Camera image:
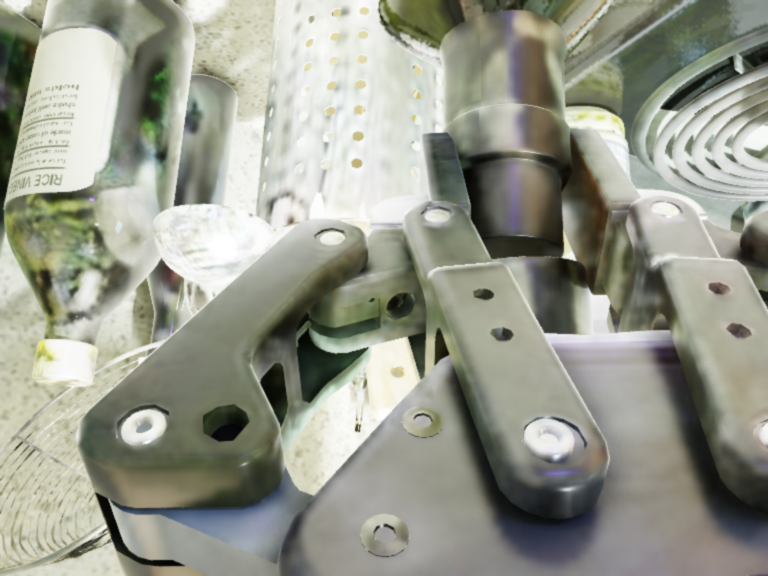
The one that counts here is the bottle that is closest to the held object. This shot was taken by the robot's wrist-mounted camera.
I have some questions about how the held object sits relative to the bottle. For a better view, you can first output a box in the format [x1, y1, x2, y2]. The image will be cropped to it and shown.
[420, 180, 630, 390]
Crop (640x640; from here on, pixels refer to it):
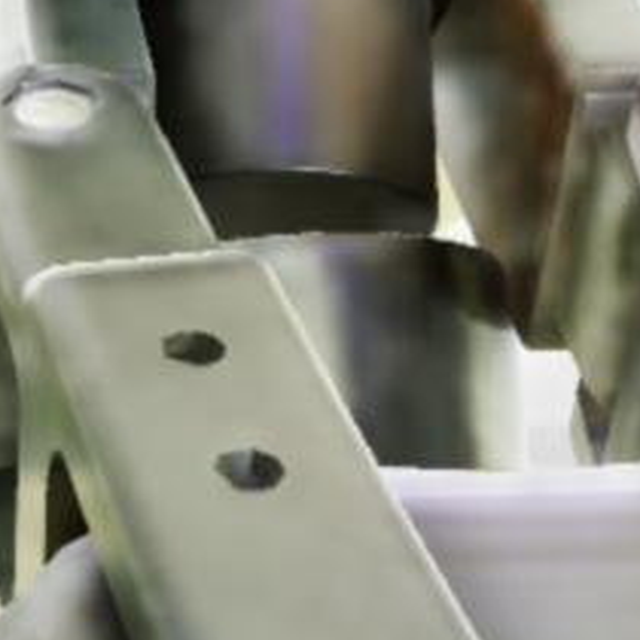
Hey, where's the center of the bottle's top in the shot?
[265, 234]
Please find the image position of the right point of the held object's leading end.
[509, 267]
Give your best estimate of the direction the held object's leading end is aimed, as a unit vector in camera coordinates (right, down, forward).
[-0.02, -0.98, 0.20]
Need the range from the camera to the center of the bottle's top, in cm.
16.1 cm
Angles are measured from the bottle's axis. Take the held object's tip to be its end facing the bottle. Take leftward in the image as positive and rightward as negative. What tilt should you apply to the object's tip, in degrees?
-2°
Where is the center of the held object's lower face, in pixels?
[294, 279]
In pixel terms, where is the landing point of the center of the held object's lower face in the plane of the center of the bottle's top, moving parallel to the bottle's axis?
[293, 233]
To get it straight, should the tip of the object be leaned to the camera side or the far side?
Lean it 7° to the far side.
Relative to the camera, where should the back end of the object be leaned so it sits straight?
Toward the camera
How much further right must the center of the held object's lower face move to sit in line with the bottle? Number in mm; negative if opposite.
-2
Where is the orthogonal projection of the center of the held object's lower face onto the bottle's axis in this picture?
[266, 280]
